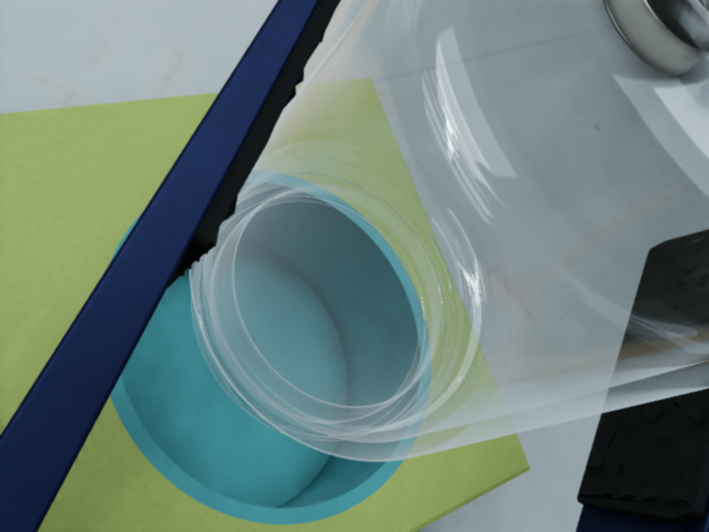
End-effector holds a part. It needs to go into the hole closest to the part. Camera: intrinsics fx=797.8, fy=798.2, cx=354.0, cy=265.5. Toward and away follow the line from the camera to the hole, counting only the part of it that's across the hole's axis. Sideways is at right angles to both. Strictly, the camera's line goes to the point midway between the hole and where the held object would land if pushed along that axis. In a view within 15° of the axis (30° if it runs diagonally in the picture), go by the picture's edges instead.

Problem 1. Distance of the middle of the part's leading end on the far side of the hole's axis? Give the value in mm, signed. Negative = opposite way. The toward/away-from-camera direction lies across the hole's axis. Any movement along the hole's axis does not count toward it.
9.4
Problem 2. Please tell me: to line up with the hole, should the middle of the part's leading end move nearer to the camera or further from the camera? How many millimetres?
9.4 mm nearer
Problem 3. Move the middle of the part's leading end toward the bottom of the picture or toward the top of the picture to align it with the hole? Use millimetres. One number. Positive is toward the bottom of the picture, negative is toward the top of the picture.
0.8
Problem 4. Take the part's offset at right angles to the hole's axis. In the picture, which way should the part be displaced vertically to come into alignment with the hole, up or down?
Down
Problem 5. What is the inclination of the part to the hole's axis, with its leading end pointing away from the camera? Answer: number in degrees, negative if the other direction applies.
3
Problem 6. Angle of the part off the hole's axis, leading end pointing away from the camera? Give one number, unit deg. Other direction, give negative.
3
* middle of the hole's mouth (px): [282, 334]
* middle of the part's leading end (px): [317, 309]
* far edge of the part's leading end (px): [405, 255]
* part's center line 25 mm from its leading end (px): [368, 276]
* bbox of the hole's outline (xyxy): [114, 182, 420, 506]
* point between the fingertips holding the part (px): [533, 117]
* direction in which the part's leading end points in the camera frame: [-0.46, 0.32, 0.83]
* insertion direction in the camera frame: [-0.50, 0.33, 0.80]
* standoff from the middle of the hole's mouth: 3.3 mm
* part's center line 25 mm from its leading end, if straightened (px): [372, 275]
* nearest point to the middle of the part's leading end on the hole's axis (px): [288, 330]
